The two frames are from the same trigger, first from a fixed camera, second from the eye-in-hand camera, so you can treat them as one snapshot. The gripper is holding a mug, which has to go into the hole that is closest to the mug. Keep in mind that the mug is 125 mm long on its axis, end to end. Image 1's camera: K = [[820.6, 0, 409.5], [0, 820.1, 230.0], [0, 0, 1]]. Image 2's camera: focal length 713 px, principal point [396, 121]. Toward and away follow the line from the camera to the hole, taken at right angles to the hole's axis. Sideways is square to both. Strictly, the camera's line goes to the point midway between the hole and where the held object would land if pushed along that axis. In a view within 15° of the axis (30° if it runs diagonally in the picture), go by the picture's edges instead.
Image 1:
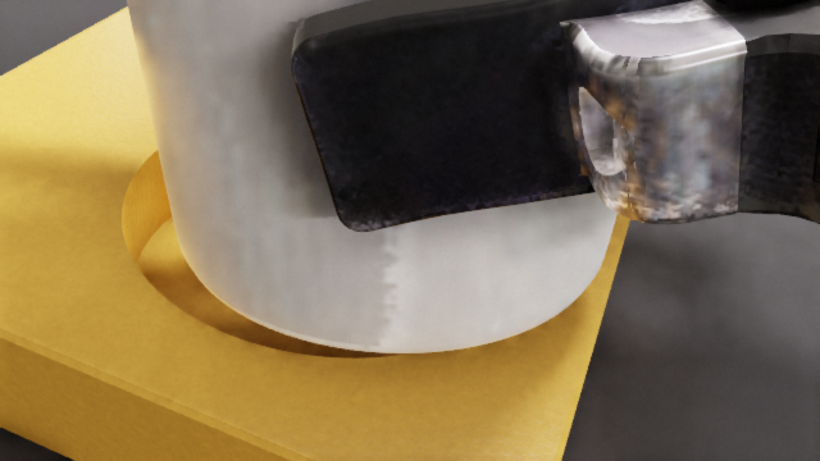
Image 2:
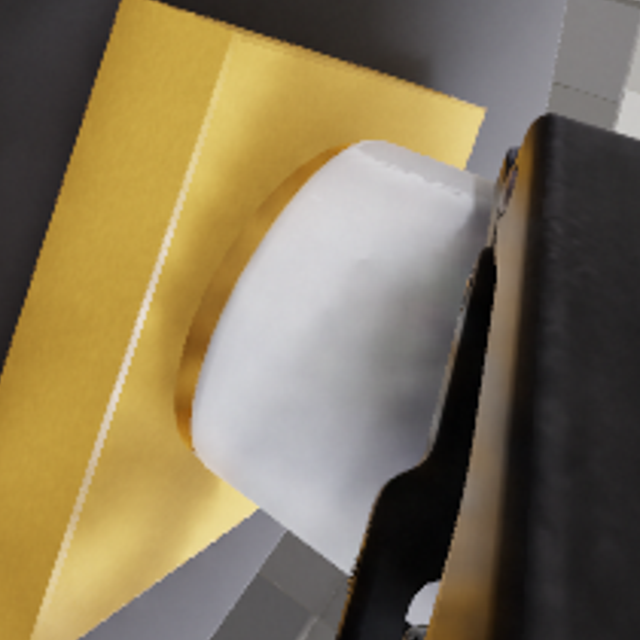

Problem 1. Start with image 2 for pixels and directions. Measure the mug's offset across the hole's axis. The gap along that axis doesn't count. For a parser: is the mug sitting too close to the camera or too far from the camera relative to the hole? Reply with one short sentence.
It is too close to the camera.
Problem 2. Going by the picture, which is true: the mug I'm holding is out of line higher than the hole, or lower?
higher
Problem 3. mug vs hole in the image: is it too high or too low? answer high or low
high
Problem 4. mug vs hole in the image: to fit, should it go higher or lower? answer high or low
low
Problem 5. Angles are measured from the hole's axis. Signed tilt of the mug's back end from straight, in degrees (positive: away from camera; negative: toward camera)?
+7°
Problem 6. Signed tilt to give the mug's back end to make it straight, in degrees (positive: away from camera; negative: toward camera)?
-7°
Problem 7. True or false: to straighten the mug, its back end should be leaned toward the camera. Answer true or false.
true
